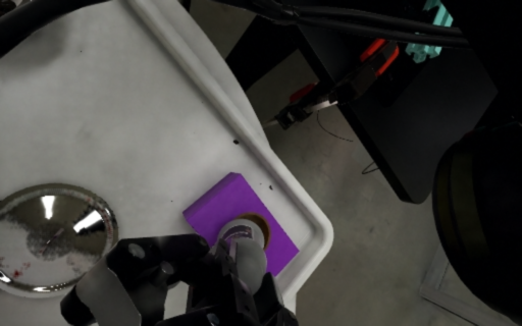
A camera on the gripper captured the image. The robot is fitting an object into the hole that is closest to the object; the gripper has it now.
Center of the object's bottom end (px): (240, 241)
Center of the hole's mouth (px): (248, 236)
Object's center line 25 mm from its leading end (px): (241, 252)
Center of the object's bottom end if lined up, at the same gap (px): (252, 240)
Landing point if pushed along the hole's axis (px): (237, 237)
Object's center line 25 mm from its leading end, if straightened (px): (250, 250)

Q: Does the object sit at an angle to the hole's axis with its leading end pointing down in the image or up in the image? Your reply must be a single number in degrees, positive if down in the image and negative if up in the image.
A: -1

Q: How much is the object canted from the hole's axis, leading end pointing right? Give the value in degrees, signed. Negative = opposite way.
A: +18
